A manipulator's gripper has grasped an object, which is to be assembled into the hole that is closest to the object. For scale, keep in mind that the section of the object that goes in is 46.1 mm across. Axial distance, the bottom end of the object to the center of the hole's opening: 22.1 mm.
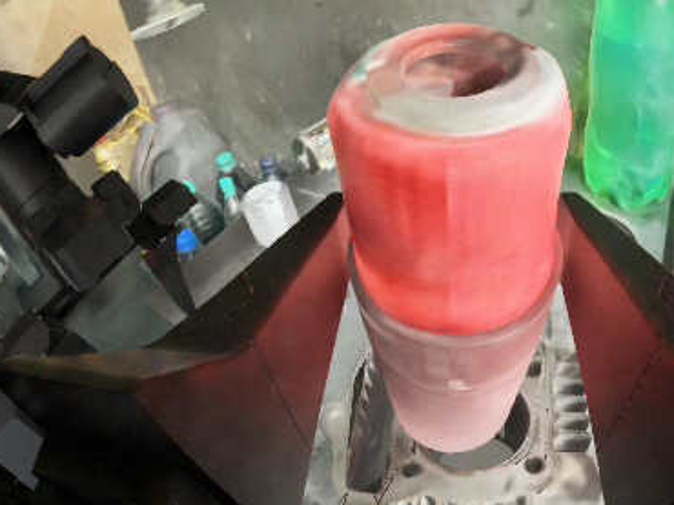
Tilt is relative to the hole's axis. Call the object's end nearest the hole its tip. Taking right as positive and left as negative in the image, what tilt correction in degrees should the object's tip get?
4°

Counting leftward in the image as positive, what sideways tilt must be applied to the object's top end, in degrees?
4°

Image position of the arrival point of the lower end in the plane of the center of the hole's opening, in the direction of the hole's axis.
x=456, y=420

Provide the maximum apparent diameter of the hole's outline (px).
111 px

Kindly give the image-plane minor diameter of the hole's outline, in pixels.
97 px

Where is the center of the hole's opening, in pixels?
x=473, y=418

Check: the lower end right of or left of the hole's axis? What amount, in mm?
Left, 7.2 mm

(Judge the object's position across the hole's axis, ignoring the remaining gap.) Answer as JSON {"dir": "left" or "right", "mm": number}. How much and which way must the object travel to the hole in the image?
{"dir": "right", "mm": 7.2}

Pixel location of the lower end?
x=452, y=395

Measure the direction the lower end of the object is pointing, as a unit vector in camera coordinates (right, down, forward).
[0.04, 0.58, 0.82]

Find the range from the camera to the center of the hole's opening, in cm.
20.7 cm

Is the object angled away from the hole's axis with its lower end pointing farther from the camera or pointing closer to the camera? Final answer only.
Farther
